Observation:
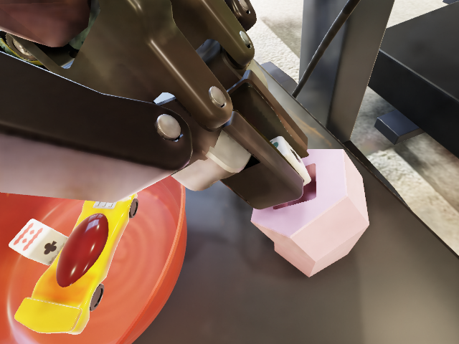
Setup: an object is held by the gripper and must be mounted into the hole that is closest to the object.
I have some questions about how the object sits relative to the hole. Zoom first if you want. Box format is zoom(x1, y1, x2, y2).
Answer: zoom(250, 140, 360, 250)
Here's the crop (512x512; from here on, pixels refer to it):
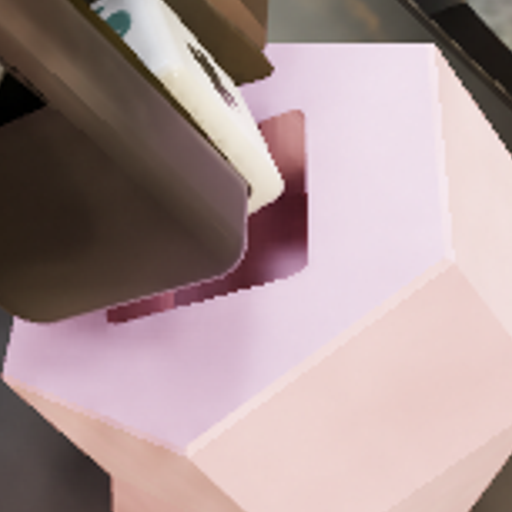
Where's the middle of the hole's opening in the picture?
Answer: [205, 215]
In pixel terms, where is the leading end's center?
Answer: [182, 189]
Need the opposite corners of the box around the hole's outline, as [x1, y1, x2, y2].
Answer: [99, 102, 310, 329]
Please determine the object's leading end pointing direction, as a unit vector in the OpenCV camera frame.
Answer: [0.66, 0.62, 0.43]
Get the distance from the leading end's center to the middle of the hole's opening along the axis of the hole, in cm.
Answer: 0.20 cm
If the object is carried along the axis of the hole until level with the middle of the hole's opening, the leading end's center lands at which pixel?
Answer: [195, 203]
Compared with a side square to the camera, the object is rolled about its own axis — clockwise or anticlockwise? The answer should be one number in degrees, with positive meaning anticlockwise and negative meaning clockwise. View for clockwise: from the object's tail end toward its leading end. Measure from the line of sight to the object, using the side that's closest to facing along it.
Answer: -16
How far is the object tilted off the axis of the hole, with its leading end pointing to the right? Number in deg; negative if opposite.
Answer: 1
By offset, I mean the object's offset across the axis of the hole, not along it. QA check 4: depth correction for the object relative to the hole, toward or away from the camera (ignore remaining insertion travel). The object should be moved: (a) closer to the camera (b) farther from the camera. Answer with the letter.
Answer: a
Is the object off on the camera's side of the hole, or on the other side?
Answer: the other side
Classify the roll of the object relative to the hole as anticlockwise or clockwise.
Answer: Anticlockwise
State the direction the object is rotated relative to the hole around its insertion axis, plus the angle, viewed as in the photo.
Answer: counterclockwise, 18°
